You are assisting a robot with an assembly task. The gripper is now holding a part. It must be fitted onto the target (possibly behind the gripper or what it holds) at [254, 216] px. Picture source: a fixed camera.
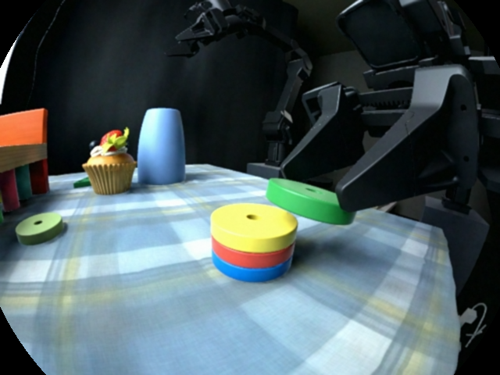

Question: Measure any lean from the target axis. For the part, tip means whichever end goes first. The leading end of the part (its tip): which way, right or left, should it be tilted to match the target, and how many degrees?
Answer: Right, 9°
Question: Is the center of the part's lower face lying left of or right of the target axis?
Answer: Right
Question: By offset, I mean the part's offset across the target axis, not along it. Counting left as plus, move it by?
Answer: 25.6 mm
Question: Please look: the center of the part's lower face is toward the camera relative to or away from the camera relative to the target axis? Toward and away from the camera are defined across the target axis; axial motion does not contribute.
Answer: Toward
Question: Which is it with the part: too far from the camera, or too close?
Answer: Too close to the camera, 2.1 mm.
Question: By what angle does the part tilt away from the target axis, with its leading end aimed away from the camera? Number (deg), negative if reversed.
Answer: -4
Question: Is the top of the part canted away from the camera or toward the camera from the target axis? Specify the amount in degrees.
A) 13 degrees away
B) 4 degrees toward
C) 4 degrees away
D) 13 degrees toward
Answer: C
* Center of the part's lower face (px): [309, 207]
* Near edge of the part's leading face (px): [316, 221]
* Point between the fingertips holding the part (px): [308, 188]
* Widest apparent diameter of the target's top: 88 px
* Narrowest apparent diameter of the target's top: 33 px
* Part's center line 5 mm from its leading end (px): [312, 196]
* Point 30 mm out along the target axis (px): [259, 155]
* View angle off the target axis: 68 degrees
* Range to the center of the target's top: 9.5 cm
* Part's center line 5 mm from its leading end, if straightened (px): [311, 196]
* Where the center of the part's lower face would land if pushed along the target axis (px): [306, 224]
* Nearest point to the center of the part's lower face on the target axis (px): [256, 199]
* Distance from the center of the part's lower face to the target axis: 0.0257 m
